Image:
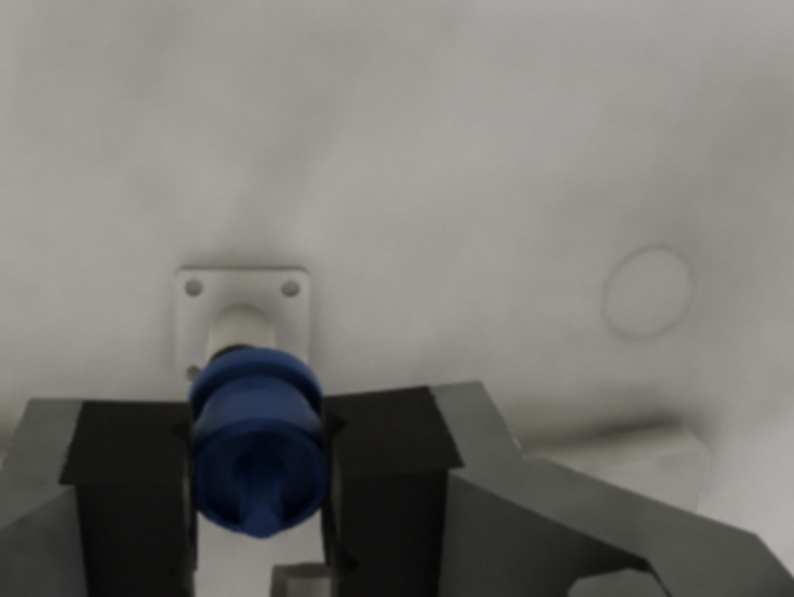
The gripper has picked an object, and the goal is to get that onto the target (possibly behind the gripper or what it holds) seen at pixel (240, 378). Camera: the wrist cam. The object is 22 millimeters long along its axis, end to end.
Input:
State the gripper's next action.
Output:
Swing the object's back end 3 deg towards the camera, pivoting on its leading end. Move the object 2 mm left and 1 mm away from the camera. Then push it straight on.

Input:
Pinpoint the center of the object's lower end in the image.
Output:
(255, 405)

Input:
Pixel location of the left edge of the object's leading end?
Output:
(185, 406)

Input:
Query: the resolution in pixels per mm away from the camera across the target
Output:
7.6

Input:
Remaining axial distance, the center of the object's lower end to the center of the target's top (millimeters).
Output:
10 mm

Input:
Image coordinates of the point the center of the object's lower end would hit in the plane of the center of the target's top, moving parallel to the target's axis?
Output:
(254, 367)
